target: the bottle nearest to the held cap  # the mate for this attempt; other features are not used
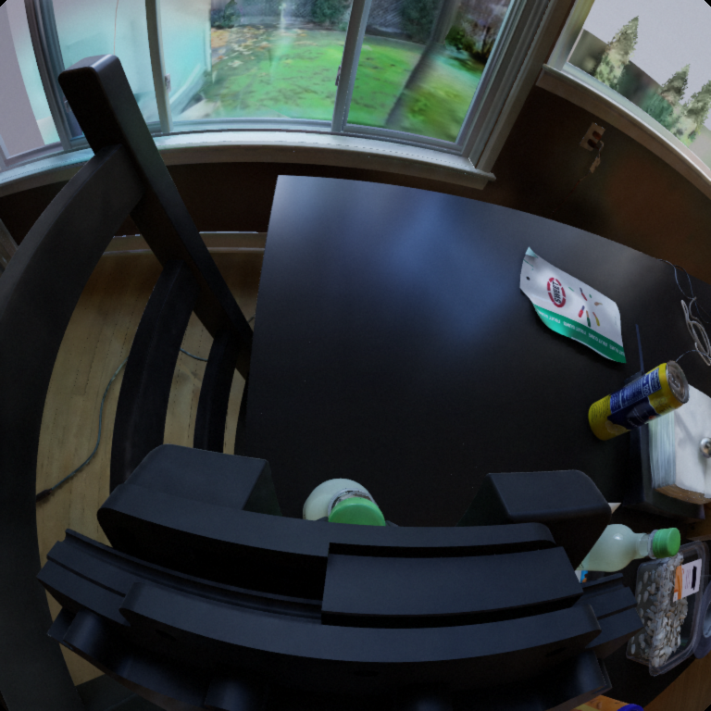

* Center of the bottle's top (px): (358, 510)
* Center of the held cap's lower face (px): (356, 523)
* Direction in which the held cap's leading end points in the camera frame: [-0.01, 0.29, 0.96]
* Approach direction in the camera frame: [-0.16, 0.45, 0.88]

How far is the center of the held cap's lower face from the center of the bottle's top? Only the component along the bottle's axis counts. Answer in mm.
Hard to tell when looking along the axis: roughly 0 to 17 mm. A look from the side would help.
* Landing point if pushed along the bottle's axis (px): (353, 523)

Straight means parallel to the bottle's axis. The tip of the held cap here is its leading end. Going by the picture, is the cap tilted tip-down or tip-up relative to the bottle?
tip-up

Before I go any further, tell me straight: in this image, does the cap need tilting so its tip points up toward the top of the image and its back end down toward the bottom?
No

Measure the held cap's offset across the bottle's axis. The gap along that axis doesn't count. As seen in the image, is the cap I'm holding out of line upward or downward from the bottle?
downward

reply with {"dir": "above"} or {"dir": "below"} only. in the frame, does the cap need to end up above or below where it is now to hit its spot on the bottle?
{"dir": "above"}

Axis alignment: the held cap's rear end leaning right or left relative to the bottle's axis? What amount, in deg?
Left, 8.8°

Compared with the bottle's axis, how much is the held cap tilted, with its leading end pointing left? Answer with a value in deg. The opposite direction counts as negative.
-8.8
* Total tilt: 13.7°
